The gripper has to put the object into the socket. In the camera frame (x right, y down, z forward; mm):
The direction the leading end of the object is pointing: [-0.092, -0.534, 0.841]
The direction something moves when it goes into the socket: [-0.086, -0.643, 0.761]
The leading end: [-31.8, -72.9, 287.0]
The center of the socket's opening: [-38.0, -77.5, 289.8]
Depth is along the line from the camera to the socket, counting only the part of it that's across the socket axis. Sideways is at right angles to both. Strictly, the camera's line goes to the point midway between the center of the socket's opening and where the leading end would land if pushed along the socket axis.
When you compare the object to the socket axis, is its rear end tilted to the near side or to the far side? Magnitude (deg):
8° to the near side

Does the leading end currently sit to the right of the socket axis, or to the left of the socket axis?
Right

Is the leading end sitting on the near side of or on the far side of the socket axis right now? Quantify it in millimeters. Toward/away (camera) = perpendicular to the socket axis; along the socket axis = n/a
1.2 mm to the far side

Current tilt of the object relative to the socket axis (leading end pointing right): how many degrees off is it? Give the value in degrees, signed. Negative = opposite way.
0
